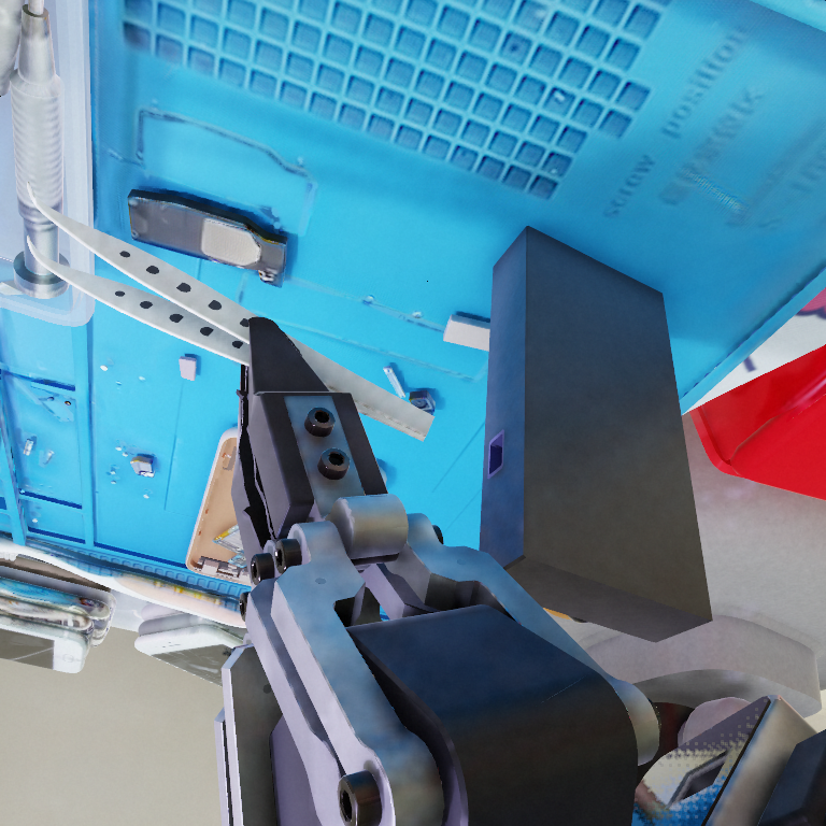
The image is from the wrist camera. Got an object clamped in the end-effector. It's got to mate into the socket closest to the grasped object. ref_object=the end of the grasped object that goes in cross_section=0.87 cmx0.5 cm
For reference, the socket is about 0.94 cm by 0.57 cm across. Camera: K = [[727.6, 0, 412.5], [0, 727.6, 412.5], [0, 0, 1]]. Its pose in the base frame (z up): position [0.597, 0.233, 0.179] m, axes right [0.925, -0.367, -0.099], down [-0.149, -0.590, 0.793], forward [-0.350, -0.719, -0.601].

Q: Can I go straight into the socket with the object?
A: Not yet. Tilt the object's back end 5.6 degrees toward the bottom of the picture and 16.7 degrees to the near side, pivoting on its leading end. Roll it 9.1 degrees clockwise, as seen from its back end. Then guide it straight in.
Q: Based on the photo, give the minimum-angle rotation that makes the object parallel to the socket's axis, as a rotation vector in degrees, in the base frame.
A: [11, 10, -10]
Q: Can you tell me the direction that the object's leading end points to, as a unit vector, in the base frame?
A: [0.75, -0.61, 0.25]
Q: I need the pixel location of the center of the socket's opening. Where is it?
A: (496, 454)
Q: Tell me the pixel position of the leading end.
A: (428, 429)
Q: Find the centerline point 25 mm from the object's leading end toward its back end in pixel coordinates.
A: (335, 382)
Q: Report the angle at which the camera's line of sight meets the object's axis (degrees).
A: 87.2
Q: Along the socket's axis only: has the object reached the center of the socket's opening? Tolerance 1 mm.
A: no
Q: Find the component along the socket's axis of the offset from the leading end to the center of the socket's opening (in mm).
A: 19
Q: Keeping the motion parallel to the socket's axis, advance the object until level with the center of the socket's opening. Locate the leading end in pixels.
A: (496, 454)
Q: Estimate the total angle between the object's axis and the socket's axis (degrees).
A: 17.6
